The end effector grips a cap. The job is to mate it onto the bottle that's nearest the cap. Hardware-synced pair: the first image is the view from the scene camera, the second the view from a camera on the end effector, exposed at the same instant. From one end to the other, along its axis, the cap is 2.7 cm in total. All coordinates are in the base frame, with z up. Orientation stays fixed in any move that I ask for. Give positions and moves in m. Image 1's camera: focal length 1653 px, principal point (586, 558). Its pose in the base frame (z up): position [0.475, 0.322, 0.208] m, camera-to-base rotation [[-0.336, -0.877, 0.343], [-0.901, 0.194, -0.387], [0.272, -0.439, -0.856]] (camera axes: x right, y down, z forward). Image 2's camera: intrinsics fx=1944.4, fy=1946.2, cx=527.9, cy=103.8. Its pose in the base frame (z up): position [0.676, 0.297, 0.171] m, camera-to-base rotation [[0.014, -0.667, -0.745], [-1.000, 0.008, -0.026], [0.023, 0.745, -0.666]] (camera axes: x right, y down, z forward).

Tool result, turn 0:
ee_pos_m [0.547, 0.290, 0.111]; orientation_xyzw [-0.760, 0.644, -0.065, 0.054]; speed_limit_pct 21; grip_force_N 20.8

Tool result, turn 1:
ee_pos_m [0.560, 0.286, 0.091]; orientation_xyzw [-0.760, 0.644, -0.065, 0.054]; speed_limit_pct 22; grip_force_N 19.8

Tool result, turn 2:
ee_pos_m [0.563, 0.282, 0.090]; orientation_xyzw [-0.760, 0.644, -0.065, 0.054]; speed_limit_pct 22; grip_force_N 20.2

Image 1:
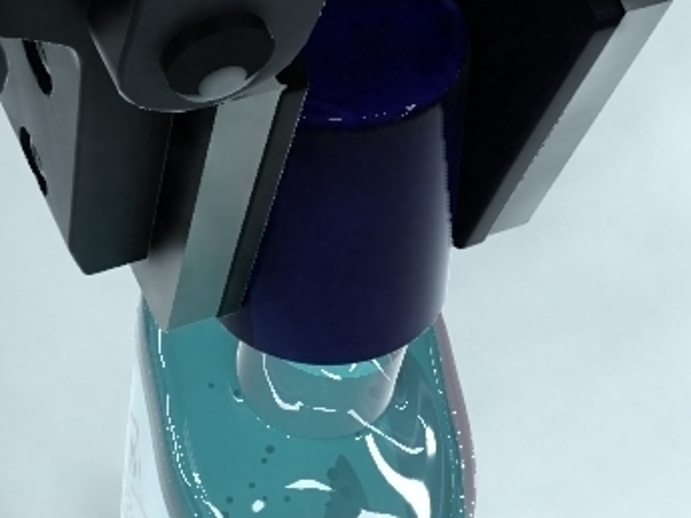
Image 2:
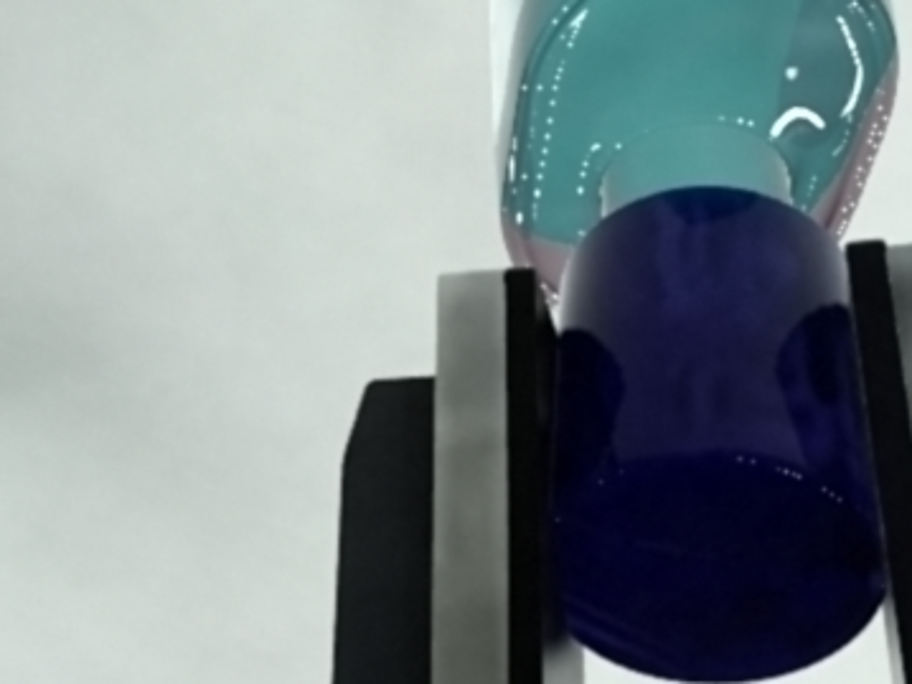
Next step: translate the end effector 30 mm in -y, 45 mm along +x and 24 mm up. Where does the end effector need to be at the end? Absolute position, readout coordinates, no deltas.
[0.608, 0.252, 0.114]
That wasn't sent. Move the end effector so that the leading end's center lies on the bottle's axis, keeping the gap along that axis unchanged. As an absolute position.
[0.561, 0.282, 0.090]
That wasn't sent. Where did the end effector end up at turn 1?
[0.560, 0.286, 0.091]
